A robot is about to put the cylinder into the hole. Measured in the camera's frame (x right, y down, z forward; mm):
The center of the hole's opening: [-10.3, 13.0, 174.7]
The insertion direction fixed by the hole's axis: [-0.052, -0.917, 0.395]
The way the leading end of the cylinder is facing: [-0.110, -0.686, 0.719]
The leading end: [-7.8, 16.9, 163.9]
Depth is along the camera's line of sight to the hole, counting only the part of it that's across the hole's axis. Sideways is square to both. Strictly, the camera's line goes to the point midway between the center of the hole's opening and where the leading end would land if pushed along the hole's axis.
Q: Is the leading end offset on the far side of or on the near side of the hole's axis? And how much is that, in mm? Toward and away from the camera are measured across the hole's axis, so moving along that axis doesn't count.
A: 8.4 mm to the near side

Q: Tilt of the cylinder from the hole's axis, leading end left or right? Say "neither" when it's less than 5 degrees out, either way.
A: neither

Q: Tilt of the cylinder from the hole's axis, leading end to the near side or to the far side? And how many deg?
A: 23.1 degrees to the far side

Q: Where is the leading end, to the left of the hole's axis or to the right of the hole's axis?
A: Right
